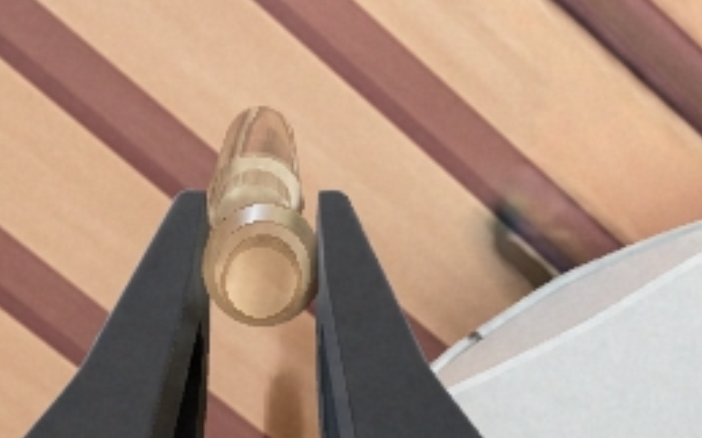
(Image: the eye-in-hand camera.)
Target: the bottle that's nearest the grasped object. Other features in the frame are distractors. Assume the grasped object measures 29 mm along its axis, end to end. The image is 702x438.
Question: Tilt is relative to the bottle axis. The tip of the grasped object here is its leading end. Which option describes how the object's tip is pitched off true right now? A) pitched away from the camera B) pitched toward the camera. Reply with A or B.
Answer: A
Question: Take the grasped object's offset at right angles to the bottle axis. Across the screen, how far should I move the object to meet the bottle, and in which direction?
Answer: 1.8 mm to the left
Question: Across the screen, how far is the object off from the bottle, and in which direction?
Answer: 1.8 mm to the right
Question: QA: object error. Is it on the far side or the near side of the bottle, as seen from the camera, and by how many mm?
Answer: Far side, 3.5 mm
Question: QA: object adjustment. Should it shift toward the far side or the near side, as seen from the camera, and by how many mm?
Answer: Near side, 3.5 mm
